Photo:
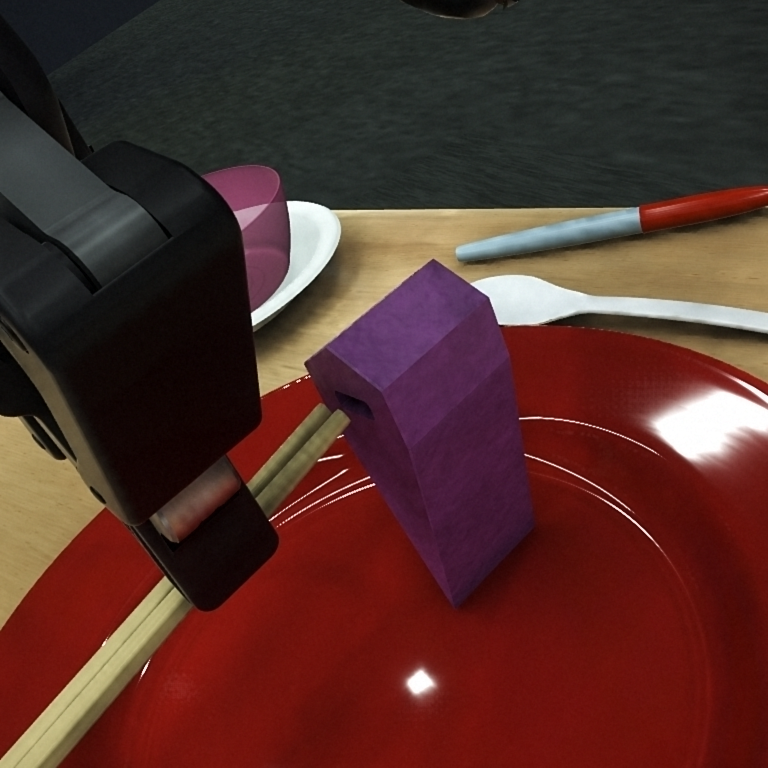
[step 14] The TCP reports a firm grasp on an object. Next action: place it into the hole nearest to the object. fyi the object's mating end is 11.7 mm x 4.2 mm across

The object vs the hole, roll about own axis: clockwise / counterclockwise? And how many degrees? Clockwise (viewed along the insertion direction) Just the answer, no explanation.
6.1 degrees counterclockwise
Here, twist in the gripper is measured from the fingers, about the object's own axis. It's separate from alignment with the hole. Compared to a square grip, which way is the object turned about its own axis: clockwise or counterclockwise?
counterclockwise
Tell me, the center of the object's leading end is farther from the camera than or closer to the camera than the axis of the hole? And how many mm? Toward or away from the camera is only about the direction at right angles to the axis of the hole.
1.4 mm farther
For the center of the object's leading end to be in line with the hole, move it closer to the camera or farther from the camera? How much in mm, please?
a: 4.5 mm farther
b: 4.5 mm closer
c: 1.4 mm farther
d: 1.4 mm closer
d
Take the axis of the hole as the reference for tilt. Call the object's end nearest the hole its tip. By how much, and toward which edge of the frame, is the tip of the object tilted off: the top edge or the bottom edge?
7.7° toward the top edge
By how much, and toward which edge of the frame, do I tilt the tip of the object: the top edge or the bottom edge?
7.7° toward the bottom edge
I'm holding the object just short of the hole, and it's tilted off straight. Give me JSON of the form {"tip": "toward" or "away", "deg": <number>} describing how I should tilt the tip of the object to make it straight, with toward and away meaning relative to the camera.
{"tip": "away", "deg": 6.5}
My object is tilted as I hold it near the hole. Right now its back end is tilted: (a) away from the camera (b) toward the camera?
a
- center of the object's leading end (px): (335, 412)
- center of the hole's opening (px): (354, 405)
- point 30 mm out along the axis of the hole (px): (258, 489)
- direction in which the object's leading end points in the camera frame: [0.62, -0.72, 0.30]
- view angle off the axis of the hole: 68.3 degrees
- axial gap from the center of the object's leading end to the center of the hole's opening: 4.2 mm
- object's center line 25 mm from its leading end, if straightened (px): (254, 482)
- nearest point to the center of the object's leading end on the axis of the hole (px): (341, 416)
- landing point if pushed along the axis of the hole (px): (347, 401)
